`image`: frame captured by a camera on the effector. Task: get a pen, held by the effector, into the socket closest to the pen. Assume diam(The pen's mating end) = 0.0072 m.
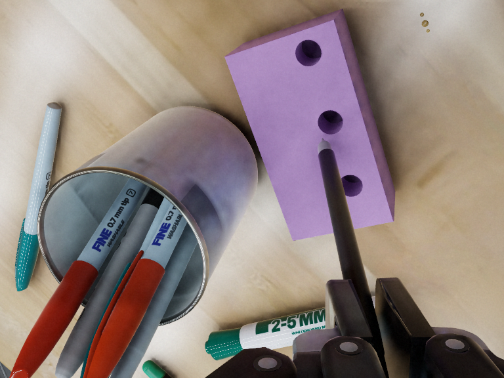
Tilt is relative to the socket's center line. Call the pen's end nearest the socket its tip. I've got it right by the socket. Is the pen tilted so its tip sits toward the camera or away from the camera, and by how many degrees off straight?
Tip toward the camera, 4°
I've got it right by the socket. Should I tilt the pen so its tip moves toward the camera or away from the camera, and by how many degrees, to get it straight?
Tip away from the camera, 4°
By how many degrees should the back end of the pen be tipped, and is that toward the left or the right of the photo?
17°, toward the left.
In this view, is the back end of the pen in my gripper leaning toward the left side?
No
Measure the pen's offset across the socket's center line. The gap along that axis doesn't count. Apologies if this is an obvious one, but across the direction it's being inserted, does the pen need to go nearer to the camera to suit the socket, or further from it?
nearer
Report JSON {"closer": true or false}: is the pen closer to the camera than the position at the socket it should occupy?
{"closer": false}
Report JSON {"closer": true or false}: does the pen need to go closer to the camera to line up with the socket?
{"closer": true}
